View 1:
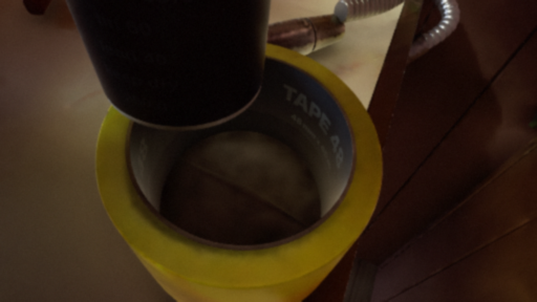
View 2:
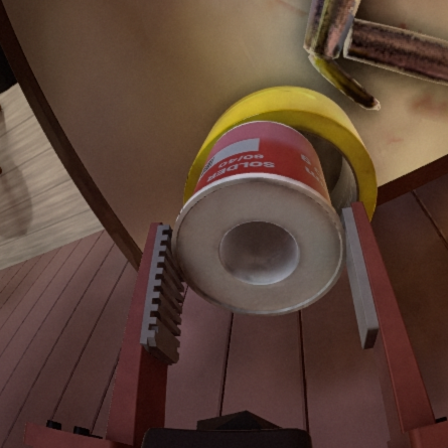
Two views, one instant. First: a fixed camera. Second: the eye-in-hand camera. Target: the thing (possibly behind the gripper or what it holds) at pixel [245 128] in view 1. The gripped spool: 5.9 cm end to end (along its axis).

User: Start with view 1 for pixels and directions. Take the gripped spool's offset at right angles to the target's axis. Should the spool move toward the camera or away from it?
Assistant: toward

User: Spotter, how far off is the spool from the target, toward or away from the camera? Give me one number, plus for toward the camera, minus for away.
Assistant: -16.0 mm

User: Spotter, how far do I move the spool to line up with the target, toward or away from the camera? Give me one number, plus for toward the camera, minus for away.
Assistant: +16.0 mm

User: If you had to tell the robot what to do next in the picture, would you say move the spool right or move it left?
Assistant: I'd say move it right.

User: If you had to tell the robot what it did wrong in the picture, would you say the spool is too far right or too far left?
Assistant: I'd say it's too far left.

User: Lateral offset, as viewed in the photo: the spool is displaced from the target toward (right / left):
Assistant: Left
